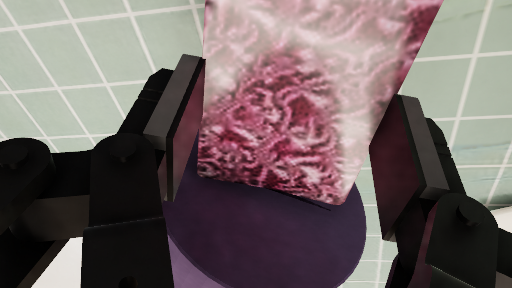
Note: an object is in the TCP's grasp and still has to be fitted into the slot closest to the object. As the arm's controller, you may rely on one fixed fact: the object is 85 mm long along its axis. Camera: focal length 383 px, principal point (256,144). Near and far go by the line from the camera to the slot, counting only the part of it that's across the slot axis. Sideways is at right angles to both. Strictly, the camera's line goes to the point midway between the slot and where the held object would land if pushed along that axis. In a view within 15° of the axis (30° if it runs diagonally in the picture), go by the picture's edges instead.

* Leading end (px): (269,190)
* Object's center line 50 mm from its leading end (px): (298,82)
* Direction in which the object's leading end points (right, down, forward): [-0.14, 0.71, 0.69]
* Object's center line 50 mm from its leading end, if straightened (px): (335,96)
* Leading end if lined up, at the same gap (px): (273,178)
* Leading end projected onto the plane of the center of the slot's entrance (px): (264,198)
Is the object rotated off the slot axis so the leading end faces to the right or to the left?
Right
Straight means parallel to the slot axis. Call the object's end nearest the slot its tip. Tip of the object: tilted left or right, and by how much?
Right by 13°
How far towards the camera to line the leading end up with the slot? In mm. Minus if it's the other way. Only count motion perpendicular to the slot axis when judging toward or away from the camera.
-6.2
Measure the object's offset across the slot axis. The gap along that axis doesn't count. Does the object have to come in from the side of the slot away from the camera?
No
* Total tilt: 13 degrees
